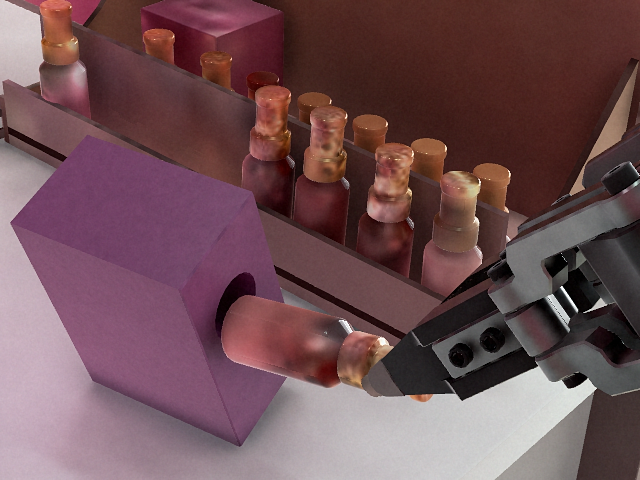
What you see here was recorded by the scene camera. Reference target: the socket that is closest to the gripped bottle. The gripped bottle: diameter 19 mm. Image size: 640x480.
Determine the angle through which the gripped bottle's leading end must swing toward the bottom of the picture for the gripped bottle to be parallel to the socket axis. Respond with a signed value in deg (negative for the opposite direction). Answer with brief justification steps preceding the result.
Leading end at x=237, y=327
30 mm back along its center line: x=331, y=351
If it were straight, that would be at x=331, y=364
The difference has a component of 12.2 px toward the top of the picture
At about 3.79 px/mm, that's 12.2 / 3.79 = 3.2 mm
Its back end leans asin(3.2 / 30) = 6° that way, so its leading end points toward the bottom of the picture
Answer: -6
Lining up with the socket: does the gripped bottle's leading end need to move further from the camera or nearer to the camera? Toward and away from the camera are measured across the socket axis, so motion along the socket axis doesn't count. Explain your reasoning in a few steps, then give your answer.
Leading end at x=237, y=327, socket at x=235, y=306
Gap along the axis ≈ 3.6 mm
Pushed straight in, it lands at x=227, y=322
Its miss has a component of 2.3 px nearer to the camera
Scale that way ≈ 1.66 px/mm
Offset = 2.3 / 1.66 = 1.4 mm
Answer: further
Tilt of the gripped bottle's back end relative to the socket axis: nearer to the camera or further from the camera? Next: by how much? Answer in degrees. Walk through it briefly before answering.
If it were straight, the gripped bottle would be seen about 63° from end-on
It's seen about 59° from end-on
Its back end leans 63 - 59 = 4° nearer to the camera, so its leading end points further from the camera
Answer: nearer, 4°
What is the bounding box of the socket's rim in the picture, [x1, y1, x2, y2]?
[215, 272, 255, 340]
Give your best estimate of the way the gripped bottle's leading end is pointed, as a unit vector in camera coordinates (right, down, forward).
[-0.86, -0.18, 0.48]
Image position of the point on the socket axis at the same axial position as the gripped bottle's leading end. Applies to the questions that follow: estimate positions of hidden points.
x=246, y=310
